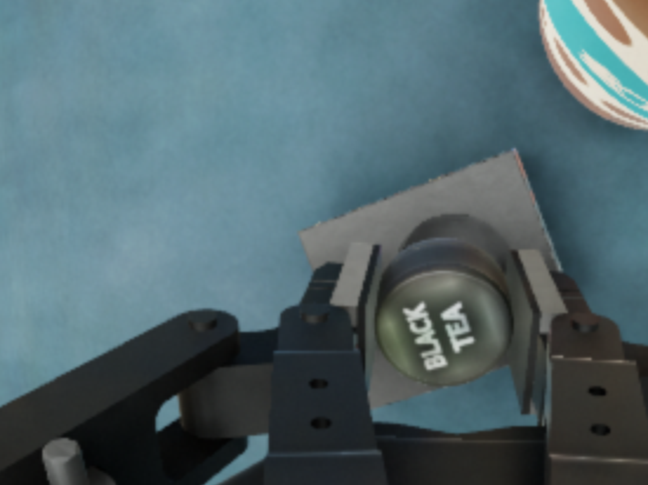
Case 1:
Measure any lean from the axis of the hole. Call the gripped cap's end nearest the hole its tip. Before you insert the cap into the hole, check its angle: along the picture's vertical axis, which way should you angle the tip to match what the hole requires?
Down

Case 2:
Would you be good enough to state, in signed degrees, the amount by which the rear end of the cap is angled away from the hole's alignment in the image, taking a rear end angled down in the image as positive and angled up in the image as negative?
+12°

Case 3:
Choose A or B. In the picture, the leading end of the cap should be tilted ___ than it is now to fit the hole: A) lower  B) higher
A

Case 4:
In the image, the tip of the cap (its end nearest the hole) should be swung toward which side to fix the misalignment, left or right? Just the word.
right

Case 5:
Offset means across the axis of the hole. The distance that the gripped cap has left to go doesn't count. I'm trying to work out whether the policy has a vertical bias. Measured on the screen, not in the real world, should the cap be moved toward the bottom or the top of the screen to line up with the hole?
Top

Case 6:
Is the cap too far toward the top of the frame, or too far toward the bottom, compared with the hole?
Too far toward the bottom

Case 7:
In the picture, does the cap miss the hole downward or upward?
It misses downward in the picture.
